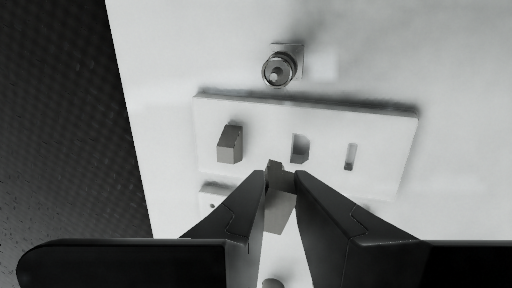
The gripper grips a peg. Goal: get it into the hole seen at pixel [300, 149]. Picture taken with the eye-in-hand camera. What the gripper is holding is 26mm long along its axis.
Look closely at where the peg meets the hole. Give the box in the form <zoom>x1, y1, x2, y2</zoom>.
<zoom>210, 120, 330, 240</zoom>
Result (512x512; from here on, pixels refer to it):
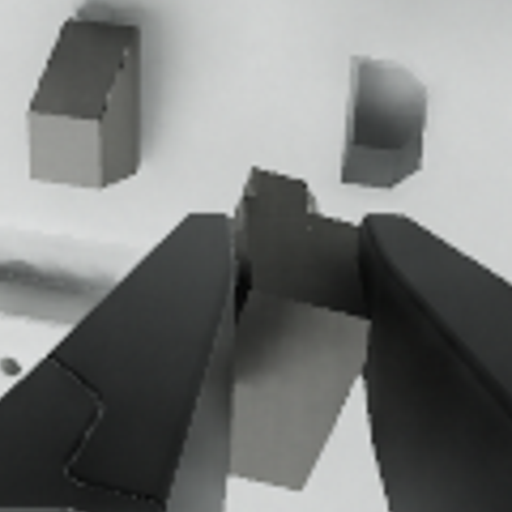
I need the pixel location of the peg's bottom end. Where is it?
(262, 237)
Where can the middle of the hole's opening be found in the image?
(385, 125)
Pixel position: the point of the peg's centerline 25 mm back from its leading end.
(277, 389)
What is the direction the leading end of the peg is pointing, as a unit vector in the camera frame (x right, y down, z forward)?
[0.00, -0.45, 0.89]
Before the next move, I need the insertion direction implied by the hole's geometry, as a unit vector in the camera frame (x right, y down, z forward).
[0.24, -0.43, 0.87]
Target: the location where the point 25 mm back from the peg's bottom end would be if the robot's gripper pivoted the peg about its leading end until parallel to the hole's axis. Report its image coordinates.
(211, 383)
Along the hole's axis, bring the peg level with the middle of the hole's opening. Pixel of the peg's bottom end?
(303, 124)
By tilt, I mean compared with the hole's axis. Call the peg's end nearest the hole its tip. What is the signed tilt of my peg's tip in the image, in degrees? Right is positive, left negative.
-14°
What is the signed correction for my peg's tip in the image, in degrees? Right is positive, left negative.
14°
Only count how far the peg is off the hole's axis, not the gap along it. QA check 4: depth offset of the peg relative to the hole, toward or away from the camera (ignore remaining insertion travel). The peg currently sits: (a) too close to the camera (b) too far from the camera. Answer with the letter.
b
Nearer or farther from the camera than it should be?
farther
